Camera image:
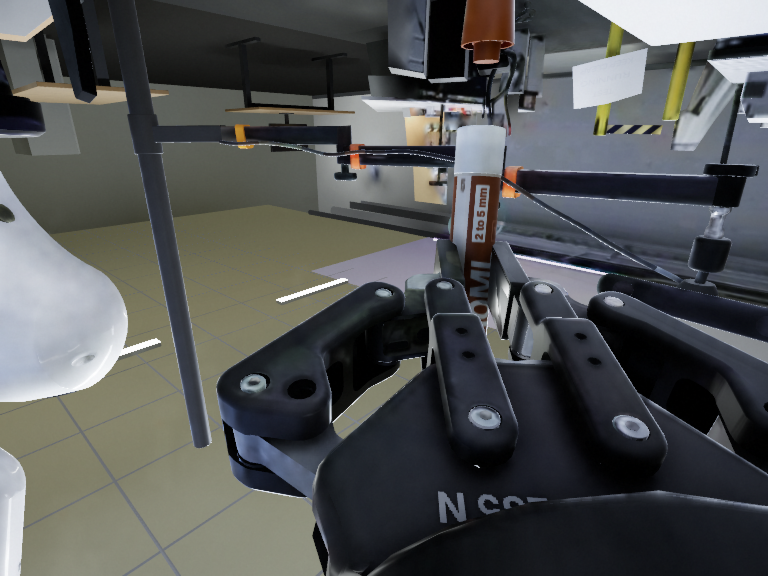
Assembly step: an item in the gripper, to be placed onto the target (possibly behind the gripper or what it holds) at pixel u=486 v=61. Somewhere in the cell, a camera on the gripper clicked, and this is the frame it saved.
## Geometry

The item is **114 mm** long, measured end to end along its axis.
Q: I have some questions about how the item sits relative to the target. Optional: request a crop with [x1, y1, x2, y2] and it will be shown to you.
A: [410, 10, 610, 210]
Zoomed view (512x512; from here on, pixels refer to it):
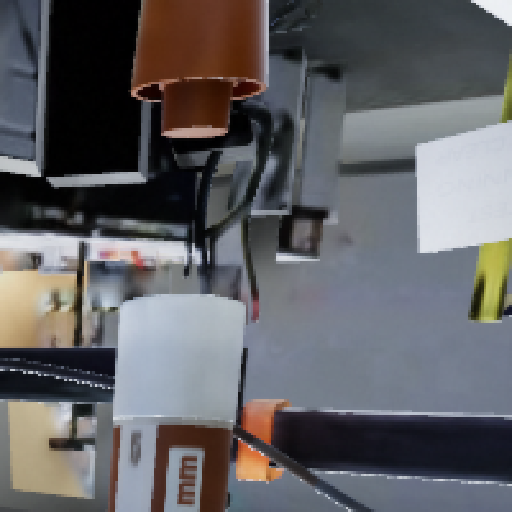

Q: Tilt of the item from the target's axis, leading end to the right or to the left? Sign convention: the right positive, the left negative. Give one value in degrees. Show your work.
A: Leading end at (182, 305)
20 mm back along its center line: (171, 446)
If it were straight, that would be at (172, 446)
The difference has a component of 1.9 px to the left
At about 6.8 px/mm, that's 1.9 / 6.8 = 0.3 mm
Its back end leans asin(0.3 / 20) = 1° that way, so its leading end points to the right
So: 1

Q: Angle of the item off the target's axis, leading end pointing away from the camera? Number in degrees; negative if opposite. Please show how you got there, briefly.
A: If it were straight, the item would be seen about 89° from end-on
It's seen about 80° from end-on
Its back end leans 89 - 80 = 9° nearer to the camera, so its leading end points further from the camera
So: 9

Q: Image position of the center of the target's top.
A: (194, 132)

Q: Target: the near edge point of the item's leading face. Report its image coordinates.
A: (183, 293)

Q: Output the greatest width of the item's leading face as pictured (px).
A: 125

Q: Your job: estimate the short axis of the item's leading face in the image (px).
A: 23

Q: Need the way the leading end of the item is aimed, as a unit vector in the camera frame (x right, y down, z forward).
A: [0.05, -0.98, -0.18]

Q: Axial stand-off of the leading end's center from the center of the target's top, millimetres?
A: 23.0 mm

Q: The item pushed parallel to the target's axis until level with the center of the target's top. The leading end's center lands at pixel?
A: (195, 128)

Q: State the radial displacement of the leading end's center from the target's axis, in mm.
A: 4.0
